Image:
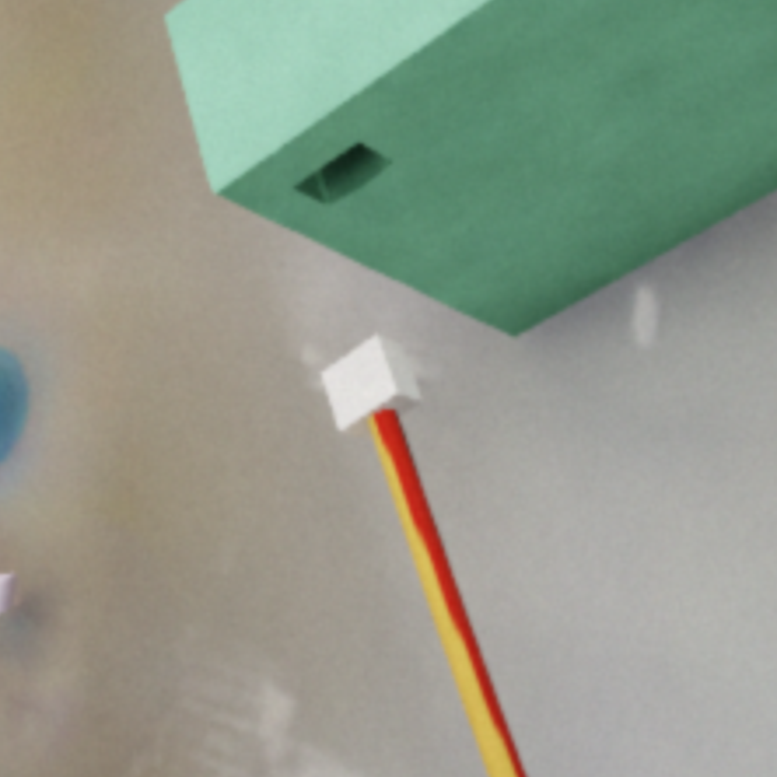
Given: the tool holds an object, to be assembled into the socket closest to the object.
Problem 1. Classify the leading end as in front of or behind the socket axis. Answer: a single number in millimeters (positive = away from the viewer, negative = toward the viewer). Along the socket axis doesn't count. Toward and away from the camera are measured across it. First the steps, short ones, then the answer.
Leading end at (363, 358), socket at (344, 175)
Gap along the axis ≈ 11.7 mm
Pushed straight in, it lands at (323, 230)
Its miss has a component of 45.1 px away from the viewer
Scale that way ≈ 7.01 px/mm
Offset = 45.1 / 7.01 = 6.4 mm
Answer: 6.4
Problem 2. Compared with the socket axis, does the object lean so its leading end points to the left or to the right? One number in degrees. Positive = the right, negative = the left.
2
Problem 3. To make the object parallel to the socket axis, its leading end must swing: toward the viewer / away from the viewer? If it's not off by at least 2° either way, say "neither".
toward
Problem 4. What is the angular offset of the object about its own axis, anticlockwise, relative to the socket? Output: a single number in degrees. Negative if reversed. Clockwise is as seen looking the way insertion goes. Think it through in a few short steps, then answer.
Across its leading end, its midline runs from (336, 377) to (391, 338)
Matched to the socket, that would run from (334, 376) to (393, 339)
So it's rolled about 3° anticlockwise
Answer: 3
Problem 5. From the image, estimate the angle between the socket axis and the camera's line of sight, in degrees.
57
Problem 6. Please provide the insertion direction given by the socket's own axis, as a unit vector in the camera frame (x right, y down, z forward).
[-0.22, -0.82, 0.53]
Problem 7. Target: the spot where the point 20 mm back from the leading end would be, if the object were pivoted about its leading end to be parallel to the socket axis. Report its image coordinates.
(445, 617)
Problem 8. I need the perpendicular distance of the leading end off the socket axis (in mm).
7.0
